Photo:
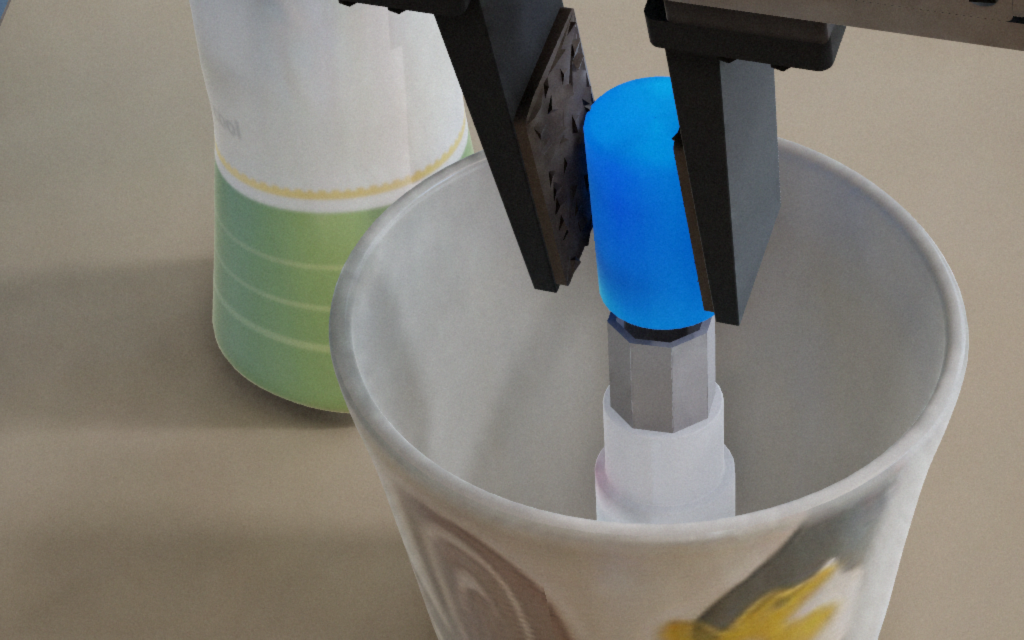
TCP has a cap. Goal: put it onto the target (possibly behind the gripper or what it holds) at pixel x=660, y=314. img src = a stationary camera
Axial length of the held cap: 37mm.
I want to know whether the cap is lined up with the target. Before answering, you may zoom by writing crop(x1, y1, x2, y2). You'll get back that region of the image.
crop(460, 60, 850, 450)
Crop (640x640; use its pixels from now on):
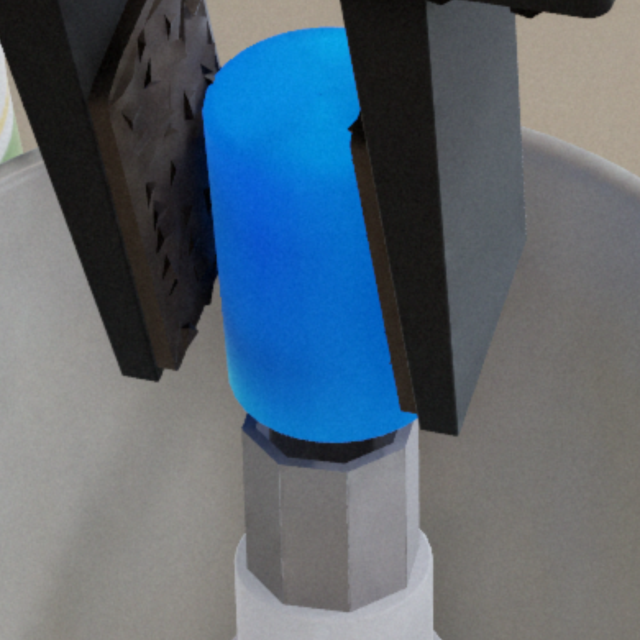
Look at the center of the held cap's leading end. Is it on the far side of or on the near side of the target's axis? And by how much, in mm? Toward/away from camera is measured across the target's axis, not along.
4.8 mm to the far side
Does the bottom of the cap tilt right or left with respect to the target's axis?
Right
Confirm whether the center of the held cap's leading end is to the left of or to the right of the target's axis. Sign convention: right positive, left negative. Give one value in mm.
1.3
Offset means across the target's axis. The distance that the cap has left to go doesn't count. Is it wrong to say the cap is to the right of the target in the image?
No
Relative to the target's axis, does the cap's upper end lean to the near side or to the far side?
Near side
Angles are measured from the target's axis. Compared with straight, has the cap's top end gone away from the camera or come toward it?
Toward
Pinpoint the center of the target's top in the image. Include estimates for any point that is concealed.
(329, 417)
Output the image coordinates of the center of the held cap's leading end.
(340, 367)
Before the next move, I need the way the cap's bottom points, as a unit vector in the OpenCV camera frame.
[0.09, 0.73, 0.68]
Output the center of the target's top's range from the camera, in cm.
47.0 cm
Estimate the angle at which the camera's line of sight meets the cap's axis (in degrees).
48
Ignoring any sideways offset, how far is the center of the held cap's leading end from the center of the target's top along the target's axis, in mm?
3.0 mm
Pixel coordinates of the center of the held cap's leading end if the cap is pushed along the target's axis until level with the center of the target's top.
(341, 389)
